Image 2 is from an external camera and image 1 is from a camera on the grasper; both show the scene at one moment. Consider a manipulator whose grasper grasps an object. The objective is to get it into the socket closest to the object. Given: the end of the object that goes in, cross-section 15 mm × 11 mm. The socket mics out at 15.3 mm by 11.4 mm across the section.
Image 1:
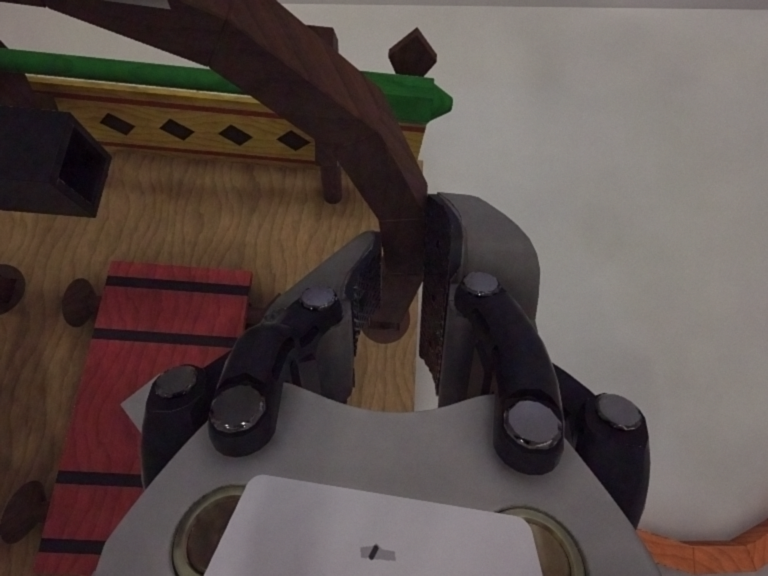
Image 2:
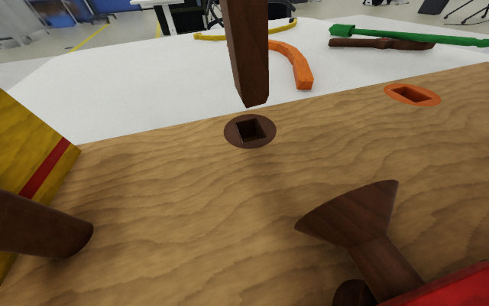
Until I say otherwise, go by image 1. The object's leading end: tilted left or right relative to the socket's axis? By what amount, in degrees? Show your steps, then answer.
Leading end at [386, 313]
50 mm back along its center line: [399, 276]
If it were straight, that would be at [396, 285]
The difference has a component of 3.3 px right
At about 2.57 px/mm, that's 3.3 / 2.57 = 1.3 mm
Its rear end leans asin(1.3 / 50) = 1° that way, so its leading end points left
Final answer: 1° left
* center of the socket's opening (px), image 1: [384, 317]
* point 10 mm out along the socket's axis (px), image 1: [385, 313]
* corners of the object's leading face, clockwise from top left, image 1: [373, 303], [400, 305], [399, 323], [372, 321]
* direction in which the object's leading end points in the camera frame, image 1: [-0.10, 0.35, 0.93]
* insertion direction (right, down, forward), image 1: [-0.07, 0.28, 0.96]
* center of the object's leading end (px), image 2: [251, 99]
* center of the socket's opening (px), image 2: [249, 129]
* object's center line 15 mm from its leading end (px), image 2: [247, 62]
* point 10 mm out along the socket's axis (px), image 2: [249, 113]
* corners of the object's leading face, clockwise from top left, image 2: [238, 94], [257, 89], [267, 103], [245, 109]
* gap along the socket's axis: 17.3 mm
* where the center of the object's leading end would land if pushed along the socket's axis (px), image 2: [252, 129]
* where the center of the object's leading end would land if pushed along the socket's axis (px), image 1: [383, 320]
